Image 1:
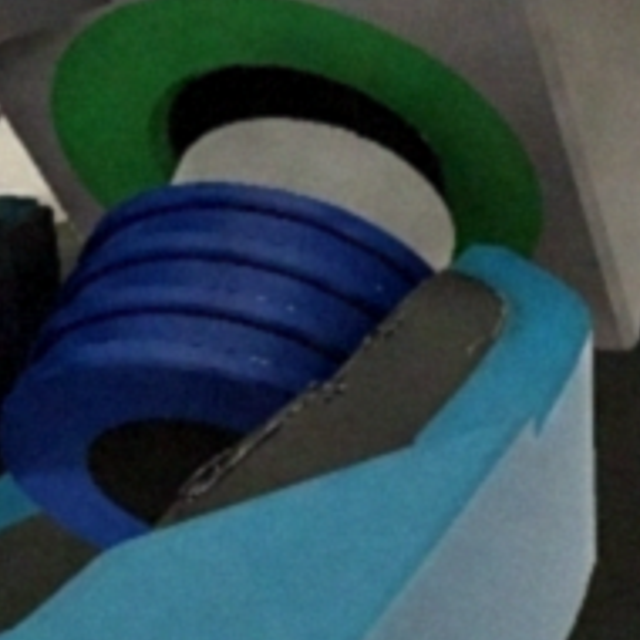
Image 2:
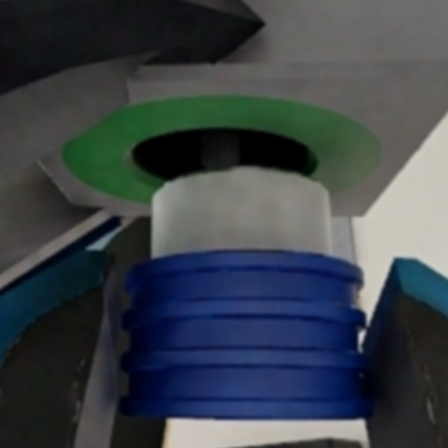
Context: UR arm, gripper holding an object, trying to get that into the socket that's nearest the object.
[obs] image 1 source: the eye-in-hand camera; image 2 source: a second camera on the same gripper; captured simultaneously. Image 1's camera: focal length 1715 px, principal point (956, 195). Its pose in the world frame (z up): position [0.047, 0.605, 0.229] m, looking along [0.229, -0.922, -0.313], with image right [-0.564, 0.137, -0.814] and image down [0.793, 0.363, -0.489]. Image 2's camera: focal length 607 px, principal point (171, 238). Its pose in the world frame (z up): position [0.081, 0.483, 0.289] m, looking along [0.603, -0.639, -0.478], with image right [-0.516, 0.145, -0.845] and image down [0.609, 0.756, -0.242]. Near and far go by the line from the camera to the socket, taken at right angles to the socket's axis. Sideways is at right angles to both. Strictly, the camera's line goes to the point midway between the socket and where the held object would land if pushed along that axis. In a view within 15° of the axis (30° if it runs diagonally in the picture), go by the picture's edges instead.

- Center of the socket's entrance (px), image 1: (301, 171)
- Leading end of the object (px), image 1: (319, 209)
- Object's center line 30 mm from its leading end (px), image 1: (236, 415)
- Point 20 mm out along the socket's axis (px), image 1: (247, 300)
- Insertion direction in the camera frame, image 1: [0.05, -0.74, 0.67]
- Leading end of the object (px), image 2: (239, 196)
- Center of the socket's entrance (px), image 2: (217, 166)
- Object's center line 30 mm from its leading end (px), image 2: (242, 361)
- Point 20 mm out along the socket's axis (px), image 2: (217, 271)
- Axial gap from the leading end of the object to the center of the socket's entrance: 5.8 mm
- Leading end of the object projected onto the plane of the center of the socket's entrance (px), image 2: (239, 166)
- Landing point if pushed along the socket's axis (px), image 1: (334, 174)

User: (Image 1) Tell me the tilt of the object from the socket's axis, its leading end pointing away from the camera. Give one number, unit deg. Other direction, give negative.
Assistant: 1

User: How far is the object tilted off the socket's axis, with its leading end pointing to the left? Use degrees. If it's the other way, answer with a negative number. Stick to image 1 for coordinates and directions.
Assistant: 0

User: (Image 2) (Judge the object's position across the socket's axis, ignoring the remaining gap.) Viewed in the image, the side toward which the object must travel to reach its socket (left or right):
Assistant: Left
